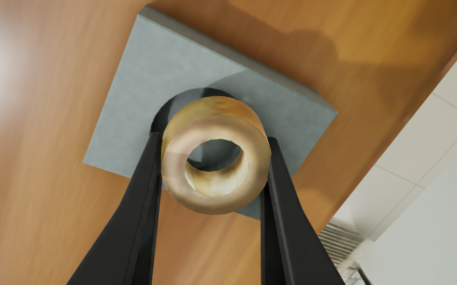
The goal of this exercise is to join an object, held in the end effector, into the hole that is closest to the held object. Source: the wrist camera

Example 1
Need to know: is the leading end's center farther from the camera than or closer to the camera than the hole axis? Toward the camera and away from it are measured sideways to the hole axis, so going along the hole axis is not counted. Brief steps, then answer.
Leading end at [212, 146], hole at [199, 137]
Gap along the axis ≈ 13.9 mm
Pushed straight in, it lands at [210, 131]
Its miss has a component of 4.4 px closer to the camera
Scale that way ≈ 1.91 px/mm
Offset = 4.4 / 1.91 = 2.3 mm
=> Closer
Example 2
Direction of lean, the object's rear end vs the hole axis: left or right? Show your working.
Leading end at [212, 146]
10 mm back along its center line: [212, 158]
If it were straight, that would be at [214, 158]
The difference has a component of 1.9 px left
At about 2.52 px/mm, that's 1.9 / 2.52 = 0.8 mm
Its rear end leans asin(0.8 / 10) = 5° that way, so its leading end points right
=> Left
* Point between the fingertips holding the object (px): [214, 139]
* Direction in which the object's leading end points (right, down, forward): [-0.04, -0.49, 0.87]
